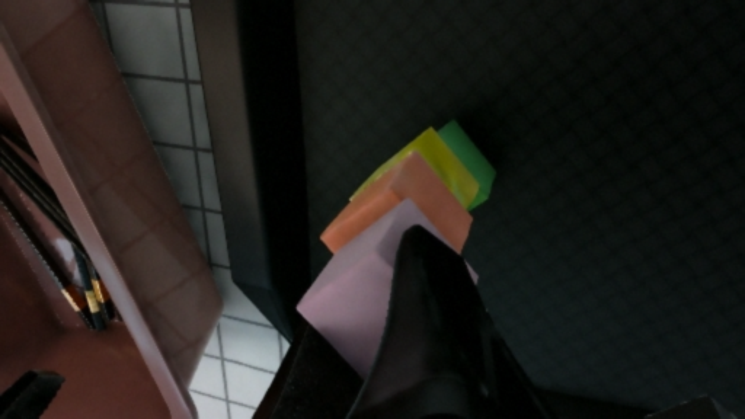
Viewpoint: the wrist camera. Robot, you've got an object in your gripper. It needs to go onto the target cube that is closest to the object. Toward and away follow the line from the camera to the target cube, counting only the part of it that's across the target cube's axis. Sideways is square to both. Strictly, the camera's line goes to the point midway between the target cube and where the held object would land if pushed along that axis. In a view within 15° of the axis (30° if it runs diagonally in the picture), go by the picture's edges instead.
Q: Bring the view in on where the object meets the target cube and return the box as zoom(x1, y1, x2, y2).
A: zoom(270, 120, 550, 400)
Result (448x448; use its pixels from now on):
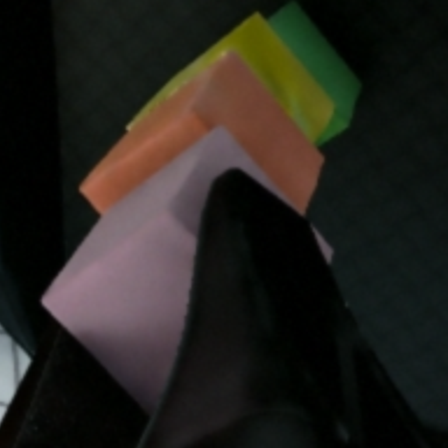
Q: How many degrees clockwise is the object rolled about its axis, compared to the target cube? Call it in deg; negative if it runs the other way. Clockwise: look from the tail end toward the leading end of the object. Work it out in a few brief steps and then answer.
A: Across its leading end, its midline runs from (160, 168) to (270, 288)
Matched to the target cube, that would run from (161, 167) to (269, 289)
So it's rolled about 1° counterclockwise
=> -1
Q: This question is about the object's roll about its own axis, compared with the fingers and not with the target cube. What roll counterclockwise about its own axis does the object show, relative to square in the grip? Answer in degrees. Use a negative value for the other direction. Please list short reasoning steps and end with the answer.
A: Across its leading end, its midline runs from (160, 168) to (270, 288)
Square in the fingers, that would run from (160, 168) to (270, 288)
So it's rolled about 0°
=> 0
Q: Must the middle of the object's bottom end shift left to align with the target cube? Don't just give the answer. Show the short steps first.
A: Leading end at (216, 229), target cube at (183, 211)
Gap along the axis ≈ 2.6 mm
Pushed straight on, it lands at (219, 222)
Its miss has a component of 36.8 px right
Scale that way ≈ 4.86 px/mm
Offset = 36.8 / 4.86 = 7.6 mm
=> yes
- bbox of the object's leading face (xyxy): [105, 122, 335, 324]
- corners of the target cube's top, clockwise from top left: (74, 189), (188, 103), (300, 234), (179, 307)
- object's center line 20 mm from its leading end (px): (189, 283)
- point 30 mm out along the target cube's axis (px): (133, 291)
